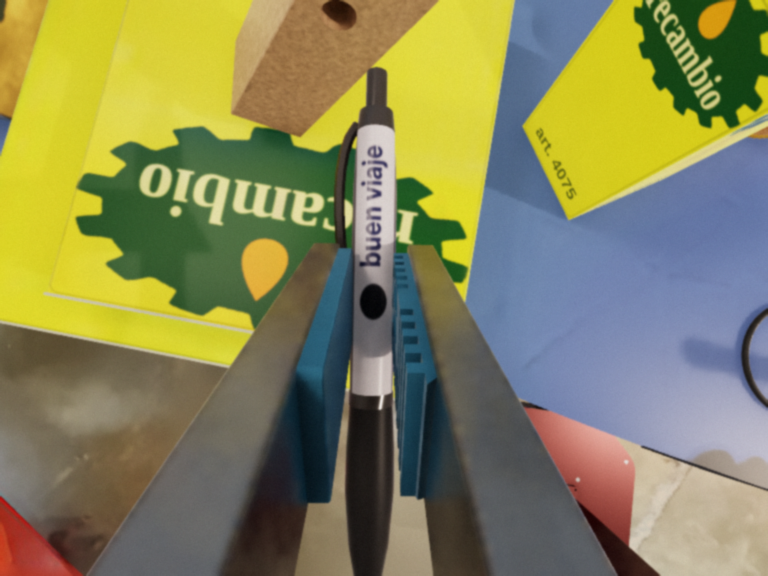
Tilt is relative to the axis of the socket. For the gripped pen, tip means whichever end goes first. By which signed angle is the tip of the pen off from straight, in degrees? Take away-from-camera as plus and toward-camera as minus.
-3.1°

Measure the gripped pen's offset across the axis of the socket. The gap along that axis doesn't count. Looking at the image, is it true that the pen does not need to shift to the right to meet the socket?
Yes

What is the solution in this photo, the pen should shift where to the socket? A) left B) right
A

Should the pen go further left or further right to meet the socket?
left

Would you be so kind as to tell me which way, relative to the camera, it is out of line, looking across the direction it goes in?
Toward the camera
